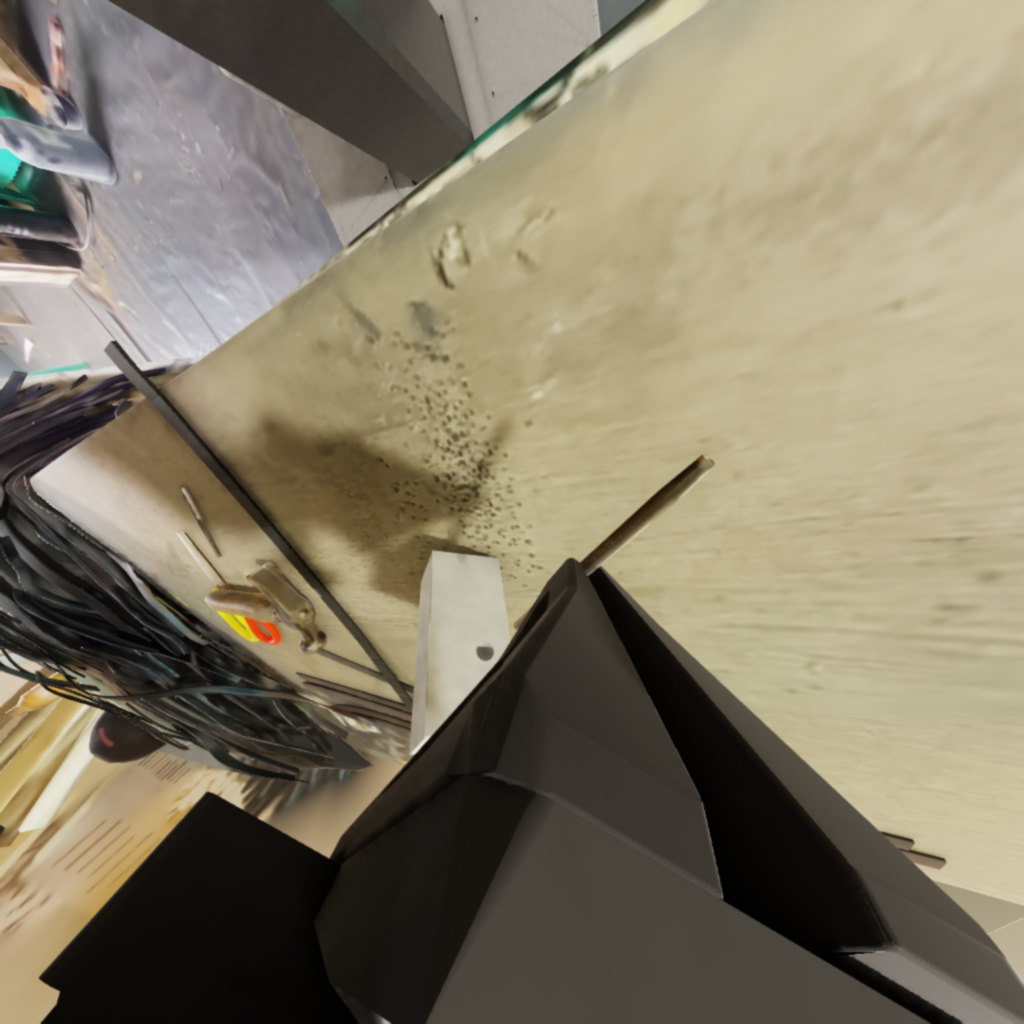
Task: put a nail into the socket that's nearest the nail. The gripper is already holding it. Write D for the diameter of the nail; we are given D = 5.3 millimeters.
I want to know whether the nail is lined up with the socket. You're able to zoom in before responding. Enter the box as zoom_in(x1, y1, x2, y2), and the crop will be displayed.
zoom_in(450, 590, 550, 690)
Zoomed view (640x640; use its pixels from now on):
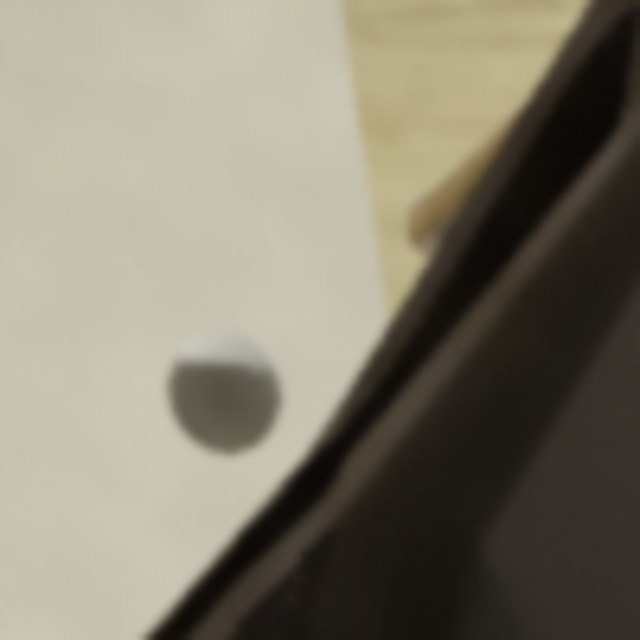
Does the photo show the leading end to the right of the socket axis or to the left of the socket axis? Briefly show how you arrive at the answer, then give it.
Leading end at x=436, y=235, socket at x=224, y=391
Gap along the axis ≈ 31.5 mm
Pushed straight in, it lands at x=275, y=417
Its miss has a component of 52.8 px right
Scale that way ≈ 12.48 px/mm
Offset = 52.8 / 12.48 = 4.2 mm
=> right
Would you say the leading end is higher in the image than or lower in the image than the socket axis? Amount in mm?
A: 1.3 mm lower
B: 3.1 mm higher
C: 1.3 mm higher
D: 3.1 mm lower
A
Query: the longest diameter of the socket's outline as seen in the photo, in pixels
124 px
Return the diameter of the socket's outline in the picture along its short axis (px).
109 px
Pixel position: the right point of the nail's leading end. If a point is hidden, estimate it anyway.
x=472, y=243
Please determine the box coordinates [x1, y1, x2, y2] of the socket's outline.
[167, 331, 281, 453]
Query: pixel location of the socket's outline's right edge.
x=280, y=401
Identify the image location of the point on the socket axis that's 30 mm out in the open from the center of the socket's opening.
x=369, y=215
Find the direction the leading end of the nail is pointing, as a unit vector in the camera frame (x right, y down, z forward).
[-0.42, 0.63, 0.65]
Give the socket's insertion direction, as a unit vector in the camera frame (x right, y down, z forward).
[-0.38, 0.69, 0.62]
